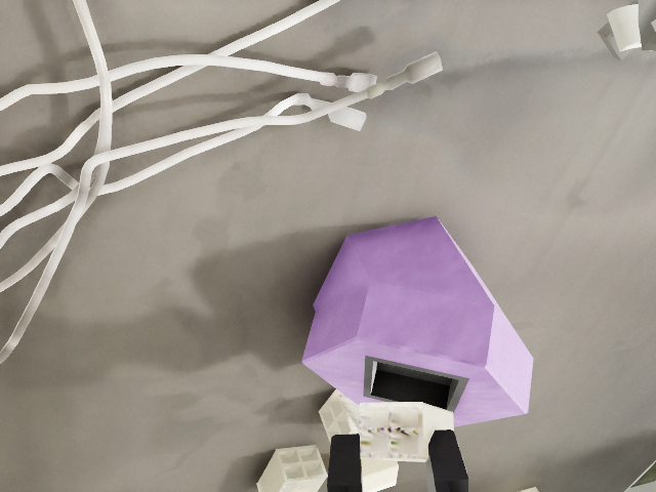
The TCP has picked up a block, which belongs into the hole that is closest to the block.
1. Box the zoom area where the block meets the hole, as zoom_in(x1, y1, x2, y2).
zoom_in(300, 300, 490, 490)
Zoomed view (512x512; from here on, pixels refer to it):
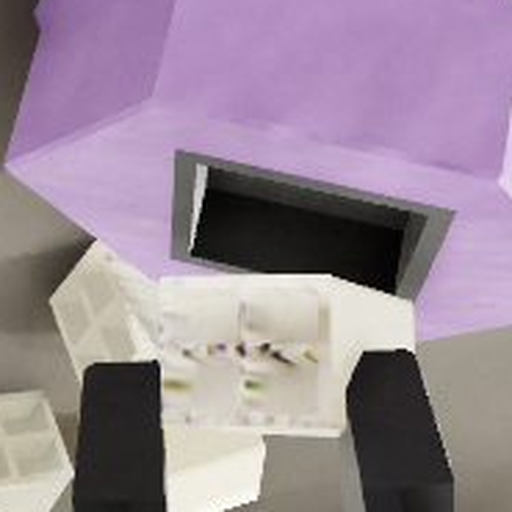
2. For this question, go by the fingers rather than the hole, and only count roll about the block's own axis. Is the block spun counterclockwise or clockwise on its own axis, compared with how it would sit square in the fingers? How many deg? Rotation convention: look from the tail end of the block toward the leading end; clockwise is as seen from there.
26 deg counterclockwise
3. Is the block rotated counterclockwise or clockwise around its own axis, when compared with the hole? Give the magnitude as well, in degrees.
25 deg counterclockwise
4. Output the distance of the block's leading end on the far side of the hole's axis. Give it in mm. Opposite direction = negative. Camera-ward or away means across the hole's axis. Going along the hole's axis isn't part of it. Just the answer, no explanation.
-1
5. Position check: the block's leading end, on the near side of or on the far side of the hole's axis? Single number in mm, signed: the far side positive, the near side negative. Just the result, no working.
-1
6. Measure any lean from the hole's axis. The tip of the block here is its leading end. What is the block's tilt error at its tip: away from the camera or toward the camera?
The tip is off by 11° toward the camera.
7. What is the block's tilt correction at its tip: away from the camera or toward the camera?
The tip needs 11° away from the camera.
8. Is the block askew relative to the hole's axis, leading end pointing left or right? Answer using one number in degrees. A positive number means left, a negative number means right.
11
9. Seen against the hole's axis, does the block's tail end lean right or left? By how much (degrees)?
11 deg right
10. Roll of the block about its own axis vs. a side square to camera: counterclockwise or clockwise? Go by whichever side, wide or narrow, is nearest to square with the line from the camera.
counterclockwise
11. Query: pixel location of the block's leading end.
(290, 288)
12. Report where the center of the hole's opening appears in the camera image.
(300, 237)
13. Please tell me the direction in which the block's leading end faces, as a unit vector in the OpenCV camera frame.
[0.04, -0.95, 0.32]
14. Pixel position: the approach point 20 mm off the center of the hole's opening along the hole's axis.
(262, 433)
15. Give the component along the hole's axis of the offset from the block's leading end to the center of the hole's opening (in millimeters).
6
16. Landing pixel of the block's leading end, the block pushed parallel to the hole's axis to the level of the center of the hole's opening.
(301, 235)
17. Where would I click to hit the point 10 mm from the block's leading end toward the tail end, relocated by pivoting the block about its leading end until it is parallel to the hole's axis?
(271, 387)
